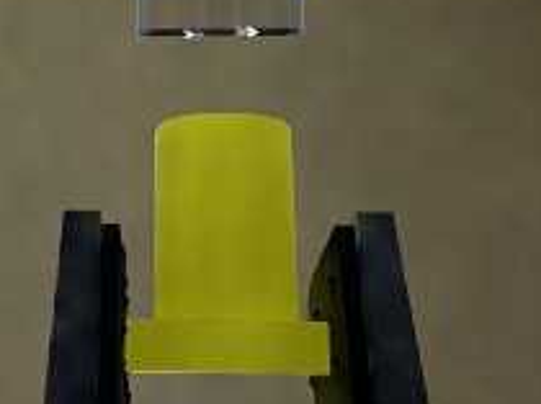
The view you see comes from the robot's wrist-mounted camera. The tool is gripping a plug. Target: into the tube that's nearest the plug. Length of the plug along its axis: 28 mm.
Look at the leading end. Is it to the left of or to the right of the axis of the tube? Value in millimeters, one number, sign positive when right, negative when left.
0.3
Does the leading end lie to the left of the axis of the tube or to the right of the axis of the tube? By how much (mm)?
0.3 mm right
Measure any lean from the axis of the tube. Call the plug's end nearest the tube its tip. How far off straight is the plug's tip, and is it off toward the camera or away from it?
17°, away from the camera
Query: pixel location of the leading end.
(222, 127)
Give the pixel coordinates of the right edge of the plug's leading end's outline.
(290, 126)
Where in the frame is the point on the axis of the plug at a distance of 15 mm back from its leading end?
(224, 253)
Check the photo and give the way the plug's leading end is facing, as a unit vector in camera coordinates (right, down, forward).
[0.01, -0.97, 0.26]
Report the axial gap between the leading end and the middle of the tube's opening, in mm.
10.9
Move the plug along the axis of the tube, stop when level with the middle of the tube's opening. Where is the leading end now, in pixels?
(222, 36)
